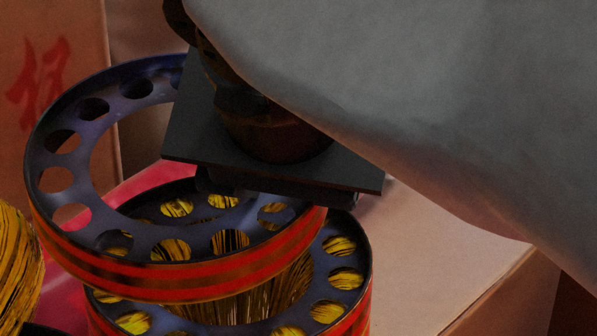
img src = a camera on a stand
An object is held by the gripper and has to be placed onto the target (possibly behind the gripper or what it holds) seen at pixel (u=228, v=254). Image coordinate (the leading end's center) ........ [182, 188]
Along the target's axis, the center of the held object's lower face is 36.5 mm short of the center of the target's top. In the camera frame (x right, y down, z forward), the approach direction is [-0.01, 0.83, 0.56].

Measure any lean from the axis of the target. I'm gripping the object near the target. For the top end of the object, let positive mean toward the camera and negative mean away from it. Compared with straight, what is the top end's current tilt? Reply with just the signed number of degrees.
10
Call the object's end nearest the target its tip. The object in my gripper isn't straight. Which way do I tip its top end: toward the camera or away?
Away from the camera.
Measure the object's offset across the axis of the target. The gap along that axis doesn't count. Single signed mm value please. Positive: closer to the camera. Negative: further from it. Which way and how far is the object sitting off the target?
-15.3
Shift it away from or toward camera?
Toward
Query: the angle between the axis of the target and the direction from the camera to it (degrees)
51°
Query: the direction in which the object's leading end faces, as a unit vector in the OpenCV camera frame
[-0.01, 0.72, 0.70]
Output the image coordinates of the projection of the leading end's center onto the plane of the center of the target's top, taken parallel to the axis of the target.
[185, 240]
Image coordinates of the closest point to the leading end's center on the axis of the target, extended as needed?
[226, 202]
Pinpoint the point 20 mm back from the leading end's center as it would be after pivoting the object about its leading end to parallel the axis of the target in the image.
[180, 159]
